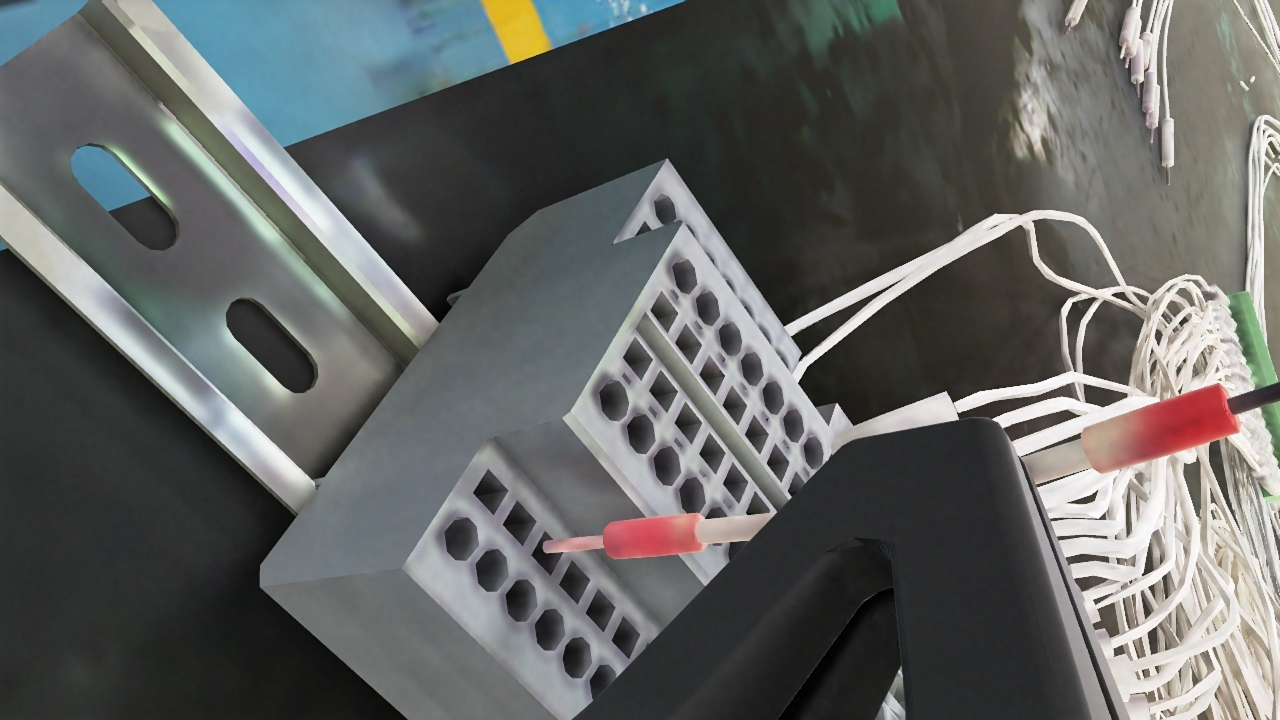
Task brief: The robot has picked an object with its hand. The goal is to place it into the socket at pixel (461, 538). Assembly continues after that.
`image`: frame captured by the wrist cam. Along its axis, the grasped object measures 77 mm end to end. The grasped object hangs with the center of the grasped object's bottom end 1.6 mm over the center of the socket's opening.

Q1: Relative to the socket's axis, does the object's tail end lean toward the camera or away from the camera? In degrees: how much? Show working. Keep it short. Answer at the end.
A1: If it were straight, the object would be seen about 43° from end-on
It's seen about 48° from end-on
Its tail end leans 48 - 43 = 5° away from the camera, so its leading end points toward the camera
Answer: away, 5°
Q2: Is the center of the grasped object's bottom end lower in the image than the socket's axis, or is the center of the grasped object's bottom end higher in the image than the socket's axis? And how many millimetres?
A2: lower, 2.4 mm
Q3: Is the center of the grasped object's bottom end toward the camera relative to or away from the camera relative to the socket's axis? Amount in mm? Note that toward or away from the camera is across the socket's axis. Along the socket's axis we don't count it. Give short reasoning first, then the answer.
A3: Leading end at (545, 547), socket at (461, 538)
Gap along the axis ≈ 1.6 mm
Pushed straight in, it lands at (535, 549)
Its miss has a component of 72.4 px away from the camera
Scale that way ≈ 7.23 px/mm
Offset = 72.4 / 7.23 = 10.0 mm
Answer: away, 10.0 mm
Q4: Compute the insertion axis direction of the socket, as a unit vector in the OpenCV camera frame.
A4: [-0.74, 0.21, 0.64]
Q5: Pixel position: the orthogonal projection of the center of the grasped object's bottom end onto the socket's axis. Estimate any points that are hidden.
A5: (471, 536)
